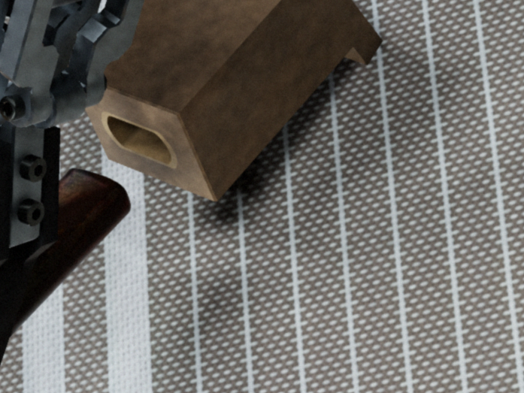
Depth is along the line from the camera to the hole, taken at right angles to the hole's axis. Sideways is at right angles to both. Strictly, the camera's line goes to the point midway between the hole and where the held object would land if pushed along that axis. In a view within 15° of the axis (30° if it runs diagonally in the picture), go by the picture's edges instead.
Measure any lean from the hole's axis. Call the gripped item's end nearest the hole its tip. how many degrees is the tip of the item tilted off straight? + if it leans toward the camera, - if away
-6°
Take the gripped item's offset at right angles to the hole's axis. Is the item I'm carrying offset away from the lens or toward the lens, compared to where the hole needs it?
It's offset away from the lens.
